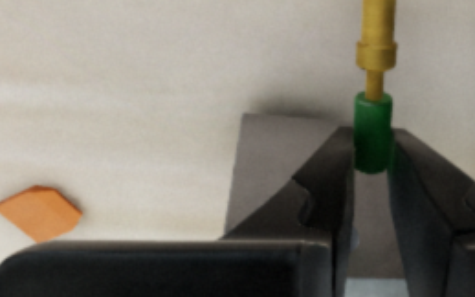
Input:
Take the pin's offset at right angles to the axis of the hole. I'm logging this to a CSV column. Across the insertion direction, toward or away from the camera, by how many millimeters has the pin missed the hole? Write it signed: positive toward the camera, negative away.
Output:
-6.3
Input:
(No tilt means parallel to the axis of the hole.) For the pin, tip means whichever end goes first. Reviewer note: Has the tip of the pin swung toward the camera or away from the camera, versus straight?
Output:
The tip has swung 5° toward the camera.
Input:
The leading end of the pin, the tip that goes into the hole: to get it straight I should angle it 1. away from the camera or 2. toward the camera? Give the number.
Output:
1
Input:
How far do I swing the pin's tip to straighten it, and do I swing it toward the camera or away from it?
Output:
5°, away from the camera
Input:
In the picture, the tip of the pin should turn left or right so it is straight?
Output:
left
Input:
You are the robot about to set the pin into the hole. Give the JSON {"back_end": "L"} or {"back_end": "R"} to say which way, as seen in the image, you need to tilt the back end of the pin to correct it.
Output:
{"back_end": "R"}
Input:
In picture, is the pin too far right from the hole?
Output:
Yes
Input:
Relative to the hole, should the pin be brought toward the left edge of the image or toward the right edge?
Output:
It should be brought toward the left edge.
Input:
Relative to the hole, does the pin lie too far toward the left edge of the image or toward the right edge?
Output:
It lies too far toward the right edge.
